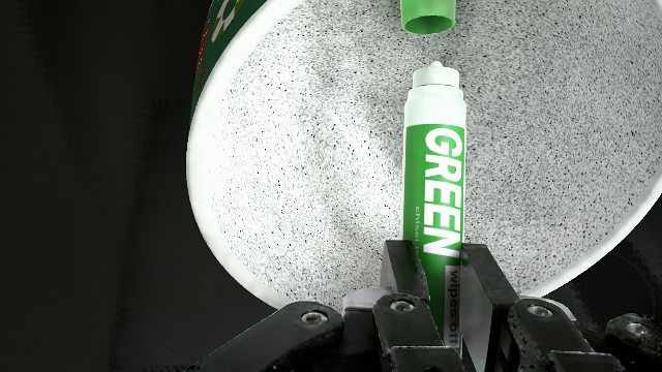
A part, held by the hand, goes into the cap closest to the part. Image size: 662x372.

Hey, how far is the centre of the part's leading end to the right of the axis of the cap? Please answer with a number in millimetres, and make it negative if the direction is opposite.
1.9

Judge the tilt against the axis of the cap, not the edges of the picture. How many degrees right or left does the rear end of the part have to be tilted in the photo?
3° right.

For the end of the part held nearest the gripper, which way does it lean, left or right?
left
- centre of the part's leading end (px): (436, 61)
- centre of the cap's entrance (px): (428, 25)
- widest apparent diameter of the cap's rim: 49 px
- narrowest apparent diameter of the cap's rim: 18 px
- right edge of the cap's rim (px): (452, 23)
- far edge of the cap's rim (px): (428, 33)
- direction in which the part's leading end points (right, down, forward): [0.05, -0.99, 0.12]
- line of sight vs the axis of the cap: 68°
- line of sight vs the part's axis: 71°

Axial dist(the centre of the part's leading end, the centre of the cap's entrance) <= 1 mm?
no
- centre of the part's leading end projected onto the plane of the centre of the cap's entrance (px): (434, 24)
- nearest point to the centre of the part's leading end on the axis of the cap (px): (429, 62)
